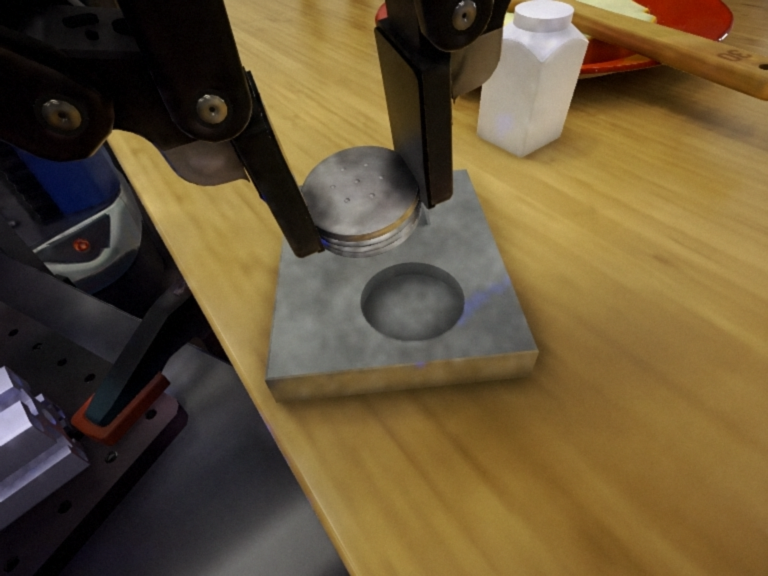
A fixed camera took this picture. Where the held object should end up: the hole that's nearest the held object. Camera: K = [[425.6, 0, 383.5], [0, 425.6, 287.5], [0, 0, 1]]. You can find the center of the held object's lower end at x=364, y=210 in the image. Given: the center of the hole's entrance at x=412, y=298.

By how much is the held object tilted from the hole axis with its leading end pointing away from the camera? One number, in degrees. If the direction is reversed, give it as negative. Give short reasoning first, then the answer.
Leading end at x=364, y=210
10 mm back along its center line: x=357, y=183
If it were straight, that would be at x=360, y=177
The difference has a component of 4.9 px closer to the camera
At about 2.27 px/mm, that's 4.9 / 2.27 = 2.2 mm
Its top leans asin(2.2 / 10) = 13° that way, so its leading end points farther from the camera
Answer: 13
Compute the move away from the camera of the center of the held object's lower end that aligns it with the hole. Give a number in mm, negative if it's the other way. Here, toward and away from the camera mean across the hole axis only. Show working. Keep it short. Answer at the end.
Leading end at x=364, y=210, hole at x=412, y=298
Gap along the axis ≈ 42.7 mm
Pushed straight in, it lands at x=376, y=312
Its miss has a component of 11.6 px closer to the camera
Scale that way ≈ 2.23 px/mm
Offset = 11.6 / 2.23 = 5.2 mm
Answer: 5.2
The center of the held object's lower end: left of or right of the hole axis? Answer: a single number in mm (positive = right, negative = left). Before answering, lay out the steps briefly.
Leading end at x=364, y=210, hole at x=412, y=298
Gap along the axis ≈ 42.7 mm
Pushed straight in, it lands at x=376, y=312
Its miss has a component of 36.7 px left
Scale that way ≈ 2.92 px/mm
Offset = 36.7 / 2.92 = 12.6 mm
Answer: -12.6
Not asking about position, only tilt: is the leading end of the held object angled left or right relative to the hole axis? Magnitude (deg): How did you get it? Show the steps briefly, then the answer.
Leading end at x=364, y=210
10 mm back along its center line: x=357, y=183
If it were straight, that would be at x=360, y=177
The difference has a component of 3.4 px left
At about 4.05 px/mm, that's 3.4 / 4.05 = 0.8 mm
Its top leans asin(0.8 / 10) = 5° that way, so its leading end points right
Answer: right, 5 deg
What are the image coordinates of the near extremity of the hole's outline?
x=416, y=341
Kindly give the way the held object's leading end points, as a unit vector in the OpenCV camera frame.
[0.13, 0.50, 0.86]
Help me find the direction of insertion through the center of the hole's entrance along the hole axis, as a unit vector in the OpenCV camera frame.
[0.06, 0.68, 0.73]
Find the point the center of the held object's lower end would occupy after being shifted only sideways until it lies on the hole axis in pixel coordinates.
x=410, y=195
